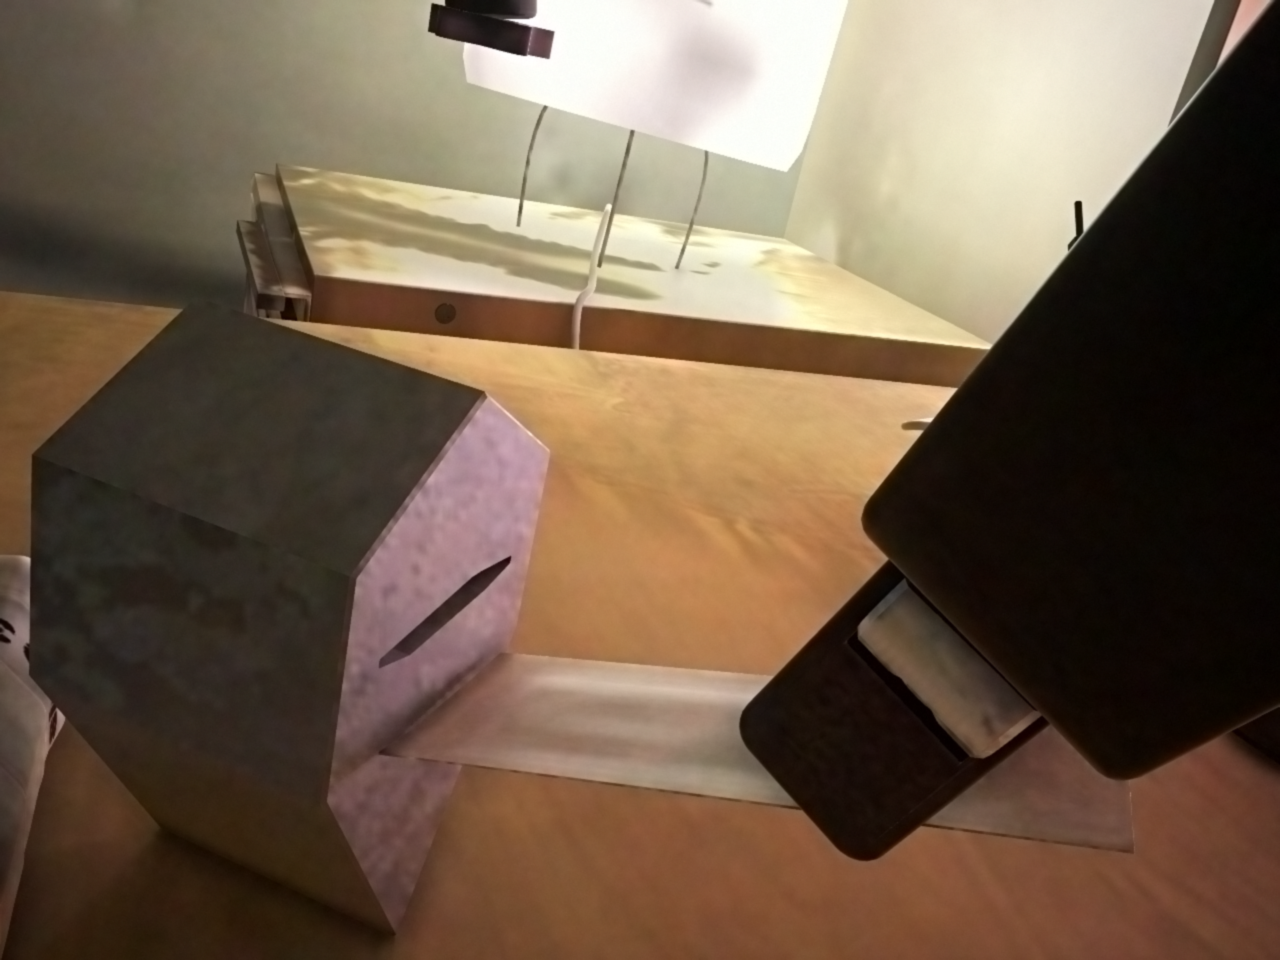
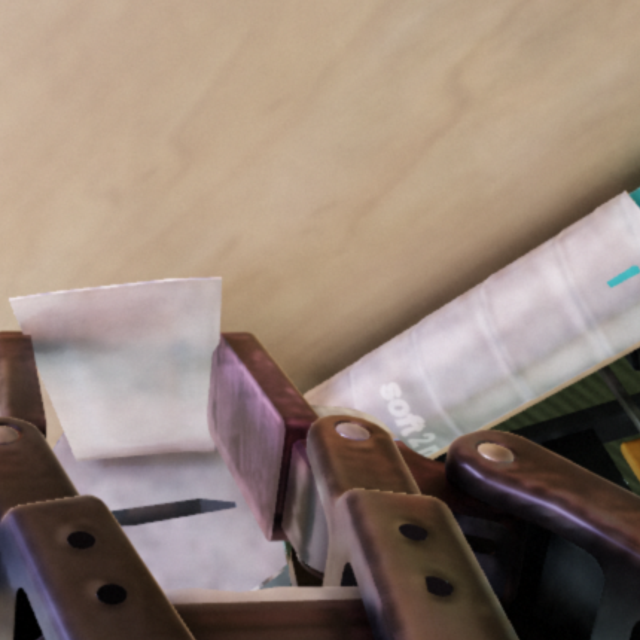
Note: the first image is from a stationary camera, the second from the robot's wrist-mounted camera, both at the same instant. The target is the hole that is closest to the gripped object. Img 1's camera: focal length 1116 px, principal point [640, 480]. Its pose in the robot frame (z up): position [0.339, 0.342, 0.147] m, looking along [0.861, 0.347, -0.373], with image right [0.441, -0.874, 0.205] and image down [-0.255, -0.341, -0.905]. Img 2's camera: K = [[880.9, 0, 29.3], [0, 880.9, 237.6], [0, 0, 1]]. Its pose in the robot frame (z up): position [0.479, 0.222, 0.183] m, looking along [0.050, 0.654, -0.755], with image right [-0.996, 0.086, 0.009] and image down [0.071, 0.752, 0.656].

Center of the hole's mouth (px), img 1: [452, 606]
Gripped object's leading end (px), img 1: [445, 700]
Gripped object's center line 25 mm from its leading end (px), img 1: [595, 716]
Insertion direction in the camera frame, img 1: [-0.92, -0.31, 0.24]
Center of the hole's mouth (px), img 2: [154, 513]
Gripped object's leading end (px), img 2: [144, 454]
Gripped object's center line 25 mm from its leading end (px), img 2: [139, 423]
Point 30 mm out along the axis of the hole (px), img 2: [139, 441]
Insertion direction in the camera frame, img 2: [0.20, 0.74, 0.64]
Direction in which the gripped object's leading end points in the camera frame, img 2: [0.17, 0.50, 0.85]
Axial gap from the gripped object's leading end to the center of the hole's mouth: 1.2 mm
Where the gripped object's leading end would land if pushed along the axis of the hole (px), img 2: [145, 457]
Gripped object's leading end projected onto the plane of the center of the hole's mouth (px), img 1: [438, 697]
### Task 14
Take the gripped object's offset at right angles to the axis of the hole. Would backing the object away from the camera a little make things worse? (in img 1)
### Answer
Yes
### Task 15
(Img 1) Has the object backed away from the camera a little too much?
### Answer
Yes
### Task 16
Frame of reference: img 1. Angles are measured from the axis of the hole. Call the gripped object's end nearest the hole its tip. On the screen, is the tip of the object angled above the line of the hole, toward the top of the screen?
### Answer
No
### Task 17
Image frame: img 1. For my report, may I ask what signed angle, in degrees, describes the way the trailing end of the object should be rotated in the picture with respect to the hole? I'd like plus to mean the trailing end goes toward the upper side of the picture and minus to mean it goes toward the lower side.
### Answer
-14°
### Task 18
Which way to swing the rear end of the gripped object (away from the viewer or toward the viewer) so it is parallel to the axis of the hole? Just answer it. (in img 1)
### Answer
Away
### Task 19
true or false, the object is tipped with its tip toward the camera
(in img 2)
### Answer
false
